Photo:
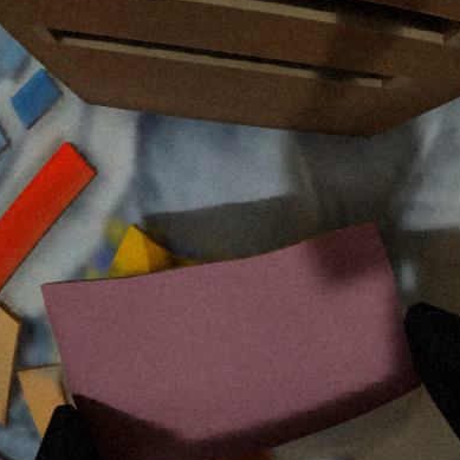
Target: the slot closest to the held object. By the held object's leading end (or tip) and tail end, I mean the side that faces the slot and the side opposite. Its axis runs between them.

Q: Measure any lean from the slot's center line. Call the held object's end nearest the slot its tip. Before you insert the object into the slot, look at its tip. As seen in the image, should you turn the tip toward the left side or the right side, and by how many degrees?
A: The right side, 16 degrees
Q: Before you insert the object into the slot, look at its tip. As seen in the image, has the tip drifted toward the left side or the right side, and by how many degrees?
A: The left side, 16 degrees
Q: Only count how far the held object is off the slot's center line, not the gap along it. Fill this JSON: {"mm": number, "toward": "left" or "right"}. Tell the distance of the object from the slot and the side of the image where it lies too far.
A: {"mm": 2.8, "toward": "right"}
